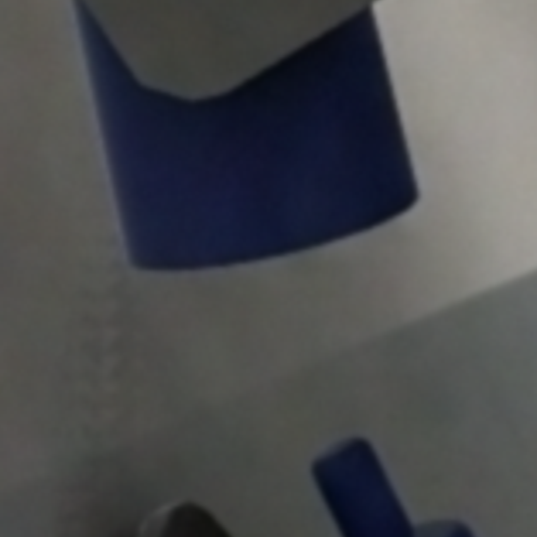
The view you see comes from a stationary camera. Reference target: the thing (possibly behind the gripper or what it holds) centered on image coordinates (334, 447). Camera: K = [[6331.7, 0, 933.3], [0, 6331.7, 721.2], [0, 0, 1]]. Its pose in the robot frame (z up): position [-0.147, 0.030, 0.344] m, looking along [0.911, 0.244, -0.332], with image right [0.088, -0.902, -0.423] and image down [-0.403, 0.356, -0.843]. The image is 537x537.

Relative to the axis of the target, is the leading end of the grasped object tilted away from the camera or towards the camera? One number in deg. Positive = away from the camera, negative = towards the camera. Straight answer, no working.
-1
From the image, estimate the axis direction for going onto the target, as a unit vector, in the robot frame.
[0.00, 0.00, -1.00]
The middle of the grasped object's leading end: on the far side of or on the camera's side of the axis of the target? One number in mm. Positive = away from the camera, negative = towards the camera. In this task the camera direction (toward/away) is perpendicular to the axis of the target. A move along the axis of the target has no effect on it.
-3
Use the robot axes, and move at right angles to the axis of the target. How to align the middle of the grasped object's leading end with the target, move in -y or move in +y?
+y
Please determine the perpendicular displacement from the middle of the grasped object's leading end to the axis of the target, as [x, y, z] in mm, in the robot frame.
[1.9, 3.9, 0.0]
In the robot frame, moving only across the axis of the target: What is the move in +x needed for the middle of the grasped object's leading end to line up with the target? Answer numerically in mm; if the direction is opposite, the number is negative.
+2
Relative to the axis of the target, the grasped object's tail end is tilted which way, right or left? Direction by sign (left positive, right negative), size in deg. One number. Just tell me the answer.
-14
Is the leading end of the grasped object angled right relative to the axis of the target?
No
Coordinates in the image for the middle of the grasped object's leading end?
(272, 226)
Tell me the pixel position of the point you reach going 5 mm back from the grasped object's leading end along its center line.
(254, 150)
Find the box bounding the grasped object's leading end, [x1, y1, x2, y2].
[126, 183, 419, 270]
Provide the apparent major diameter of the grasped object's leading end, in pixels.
300 px
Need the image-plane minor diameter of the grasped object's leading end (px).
60 px
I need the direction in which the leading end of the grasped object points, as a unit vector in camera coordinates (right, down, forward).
[0.19, 0.94, 0.29]
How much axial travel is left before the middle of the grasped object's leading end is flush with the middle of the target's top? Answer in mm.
15 mm
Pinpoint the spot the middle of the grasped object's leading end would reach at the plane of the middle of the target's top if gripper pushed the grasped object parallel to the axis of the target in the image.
(383, 436)
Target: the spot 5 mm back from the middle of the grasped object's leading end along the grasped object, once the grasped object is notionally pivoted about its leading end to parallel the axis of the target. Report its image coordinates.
(236, 157)
